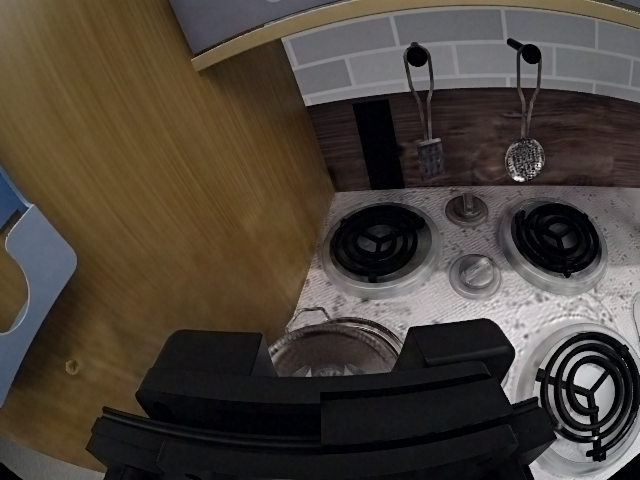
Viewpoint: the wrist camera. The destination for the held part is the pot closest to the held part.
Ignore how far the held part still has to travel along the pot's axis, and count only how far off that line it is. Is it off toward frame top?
No

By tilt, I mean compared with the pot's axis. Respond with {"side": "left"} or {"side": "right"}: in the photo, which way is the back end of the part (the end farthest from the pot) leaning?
{"side": "right"}

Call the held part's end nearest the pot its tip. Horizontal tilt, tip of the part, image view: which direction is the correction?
Right

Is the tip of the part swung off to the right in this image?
No.

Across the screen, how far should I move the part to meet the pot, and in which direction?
1.7 mm to the right
